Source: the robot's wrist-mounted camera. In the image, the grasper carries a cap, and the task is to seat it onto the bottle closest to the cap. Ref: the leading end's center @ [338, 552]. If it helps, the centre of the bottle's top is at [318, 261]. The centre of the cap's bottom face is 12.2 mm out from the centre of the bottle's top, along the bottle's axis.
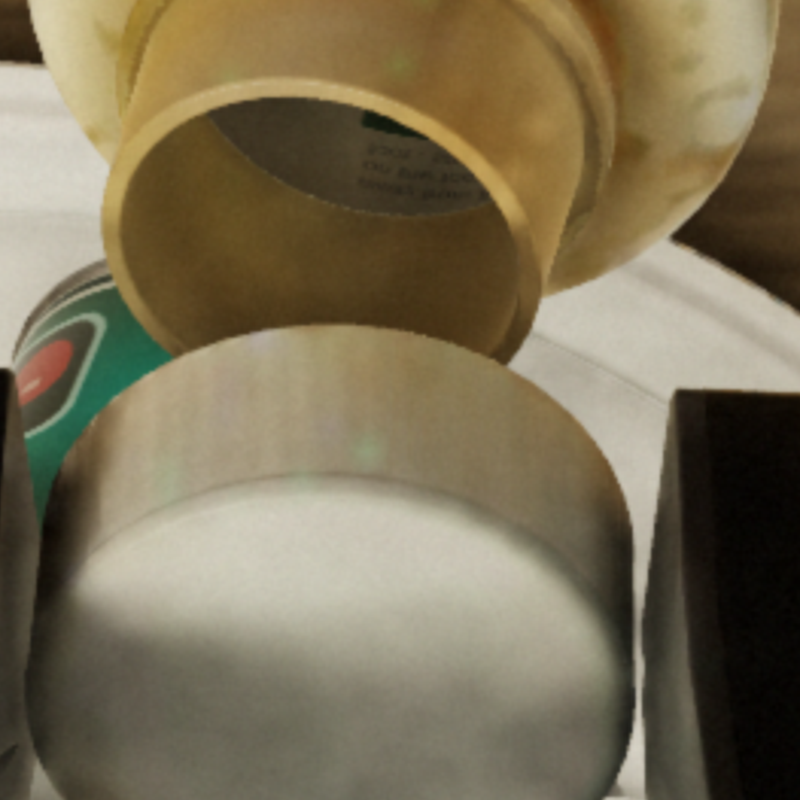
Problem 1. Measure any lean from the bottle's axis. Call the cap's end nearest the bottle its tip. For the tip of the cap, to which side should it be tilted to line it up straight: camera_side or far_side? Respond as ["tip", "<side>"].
["tip", "camera_side"]
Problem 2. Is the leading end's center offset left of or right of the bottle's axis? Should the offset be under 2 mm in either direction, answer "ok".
Right
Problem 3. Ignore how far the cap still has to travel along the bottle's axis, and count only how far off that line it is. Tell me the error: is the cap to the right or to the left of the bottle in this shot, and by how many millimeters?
To the right, 5 millimeters
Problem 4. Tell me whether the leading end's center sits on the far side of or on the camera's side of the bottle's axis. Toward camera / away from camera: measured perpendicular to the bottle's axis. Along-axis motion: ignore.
Far side
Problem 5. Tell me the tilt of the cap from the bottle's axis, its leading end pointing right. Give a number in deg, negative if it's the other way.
-7.9
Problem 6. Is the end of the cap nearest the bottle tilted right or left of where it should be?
left
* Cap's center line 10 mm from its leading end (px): [331, 702]
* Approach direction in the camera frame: [0.17, -0.62, 0.77]
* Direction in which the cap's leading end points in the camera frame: [0.00, -0.54, 0.84]
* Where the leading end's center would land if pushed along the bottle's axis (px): [385, 379]
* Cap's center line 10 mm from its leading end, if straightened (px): [295, 716]
